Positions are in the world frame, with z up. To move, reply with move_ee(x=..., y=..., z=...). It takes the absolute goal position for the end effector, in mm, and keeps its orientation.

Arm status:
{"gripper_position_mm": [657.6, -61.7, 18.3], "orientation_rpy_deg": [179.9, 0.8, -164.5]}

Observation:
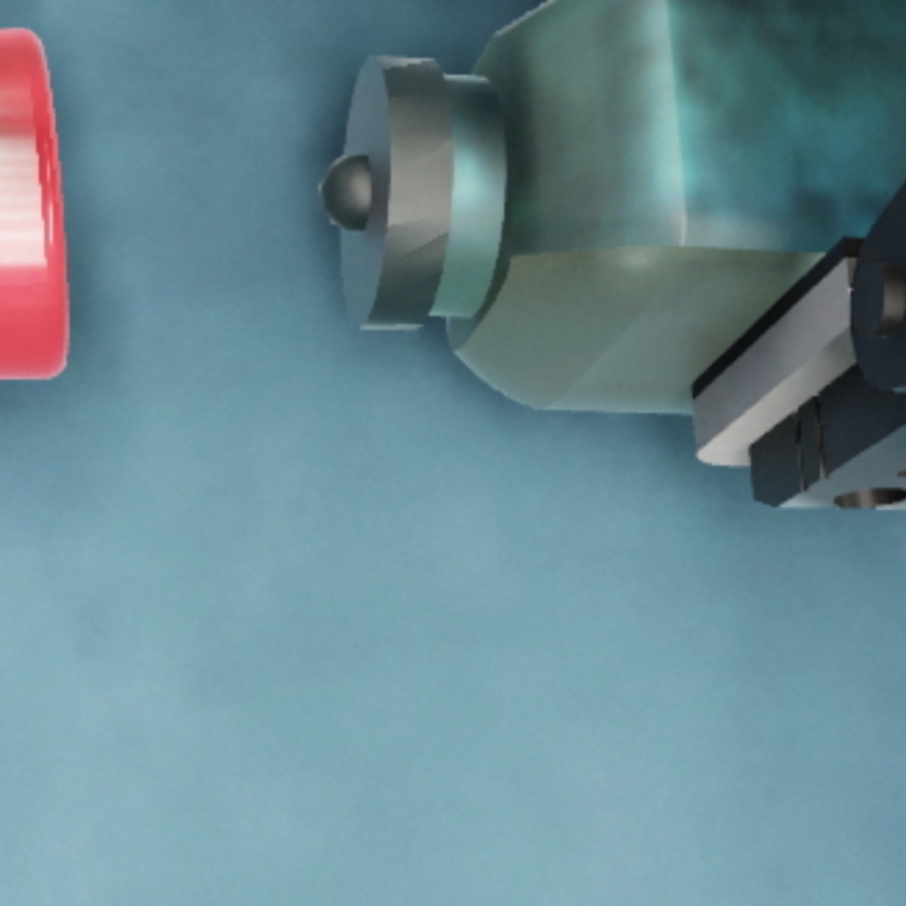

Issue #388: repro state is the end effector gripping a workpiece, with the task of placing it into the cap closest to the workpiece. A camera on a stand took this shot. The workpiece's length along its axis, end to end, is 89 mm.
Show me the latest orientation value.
[179.9, 0.8, -164.5]
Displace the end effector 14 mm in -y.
move_ee(x=657.6, y=-75.7, z=18.3)
